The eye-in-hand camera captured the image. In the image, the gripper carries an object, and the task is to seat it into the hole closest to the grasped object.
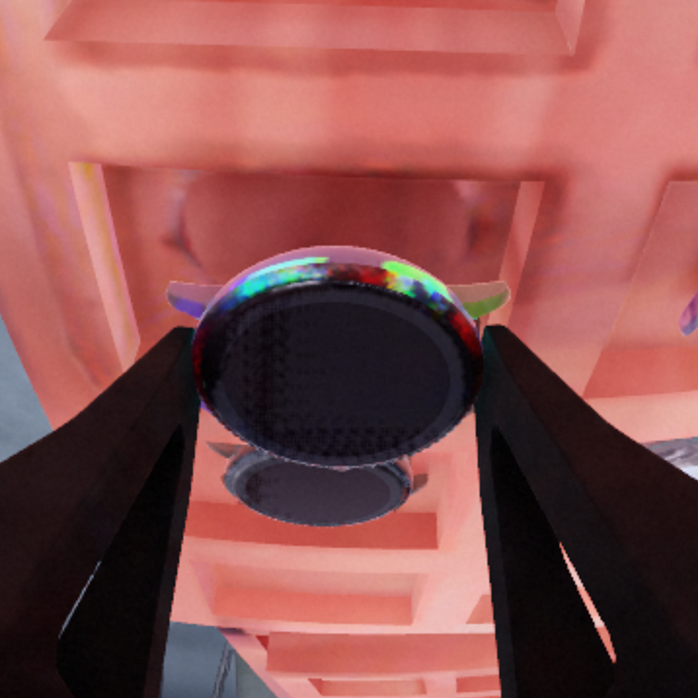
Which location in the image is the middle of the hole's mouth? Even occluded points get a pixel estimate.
(302, 305)
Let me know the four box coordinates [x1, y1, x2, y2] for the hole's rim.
[64, 157, 545, 404]
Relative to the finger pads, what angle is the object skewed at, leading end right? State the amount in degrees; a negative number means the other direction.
1
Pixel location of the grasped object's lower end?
(338, 336)
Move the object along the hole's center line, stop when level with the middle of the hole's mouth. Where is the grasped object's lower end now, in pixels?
(340, 307)
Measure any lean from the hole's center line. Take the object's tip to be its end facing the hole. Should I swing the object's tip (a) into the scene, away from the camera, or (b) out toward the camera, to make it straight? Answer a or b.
b
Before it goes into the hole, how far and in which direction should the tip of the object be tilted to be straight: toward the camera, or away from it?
10° toward the camera
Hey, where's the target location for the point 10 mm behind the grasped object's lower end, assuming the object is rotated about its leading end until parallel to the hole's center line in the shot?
(335, 389)
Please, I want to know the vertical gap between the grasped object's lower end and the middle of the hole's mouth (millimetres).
6.1
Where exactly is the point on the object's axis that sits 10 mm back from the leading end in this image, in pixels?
(336, 382)
